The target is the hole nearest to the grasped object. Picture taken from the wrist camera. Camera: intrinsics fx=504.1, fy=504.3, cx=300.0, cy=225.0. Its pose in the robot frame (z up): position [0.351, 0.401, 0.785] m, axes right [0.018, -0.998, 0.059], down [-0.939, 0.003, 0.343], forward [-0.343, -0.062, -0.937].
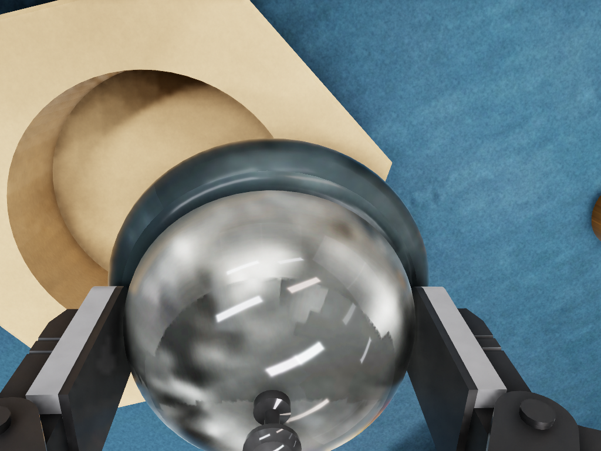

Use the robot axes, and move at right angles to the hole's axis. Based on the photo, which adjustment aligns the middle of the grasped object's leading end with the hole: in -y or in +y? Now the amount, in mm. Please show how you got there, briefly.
Move right ≈ -35.4 mm, along [-0.28, -0.96, 0.00]
Move away from the camera ≈ -2.4 mm, along [-0.96, 0.28, 0.00]
y: -35.4 × -0.96 + -2.4 × 0.28 = 33.3 mm
=> +y, 33.3 mm
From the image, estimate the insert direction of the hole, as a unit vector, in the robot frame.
[0.00, 0.00, -1.00]
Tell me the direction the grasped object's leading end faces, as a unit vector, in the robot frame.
[0.07, 0.00, -1.00]
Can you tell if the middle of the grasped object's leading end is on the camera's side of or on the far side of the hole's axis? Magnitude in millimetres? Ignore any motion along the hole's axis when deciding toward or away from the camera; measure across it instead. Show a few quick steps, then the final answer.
Leading end at [271, 290], hole at [156, 218]
Gap along the axis ≈ 22.1 mm
Pushed straight in, it lands at [271, 256]
Its miss has a component of 7.6 px away from the camera
Scale that way ≈ 3.12 px/mm
Offset = 7.6 / 3.12 = 2.4 mm
=> Far side, 2.4 mm
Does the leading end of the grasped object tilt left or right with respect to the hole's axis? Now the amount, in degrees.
Left, 1°
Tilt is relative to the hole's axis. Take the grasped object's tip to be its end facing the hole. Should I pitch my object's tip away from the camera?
Yes.
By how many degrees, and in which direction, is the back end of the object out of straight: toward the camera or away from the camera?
4°, away from the camera
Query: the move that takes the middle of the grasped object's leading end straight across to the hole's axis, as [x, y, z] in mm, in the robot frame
[12.2, 33.3, 0.0]
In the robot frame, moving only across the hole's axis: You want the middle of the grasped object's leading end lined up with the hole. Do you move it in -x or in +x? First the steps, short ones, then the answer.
Move right ≈ -35.4 mm, along [-0.28, -0.96, 0.00]
Move away from the camera ≈ -2.4 mm, along [-0.96, 0.28, 0.00]
x: -35.4 × -0.28 + -2.4 × -0.96 = 12.2 mm
=> +x
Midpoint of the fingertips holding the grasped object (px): [271, 321]
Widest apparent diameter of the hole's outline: 296 px
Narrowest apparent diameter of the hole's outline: 266 px
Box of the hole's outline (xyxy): [7, 69, 299, 341]
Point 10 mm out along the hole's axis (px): [148, 231]
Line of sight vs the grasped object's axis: 31°
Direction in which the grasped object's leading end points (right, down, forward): [-0.06, -0.41, 0.91]
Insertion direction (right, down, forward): [-0.06, -0.34, 0.94]
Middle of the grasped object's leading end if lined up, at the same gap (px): [138, 248]
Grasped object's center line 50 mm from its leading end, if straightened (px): [273, 427]
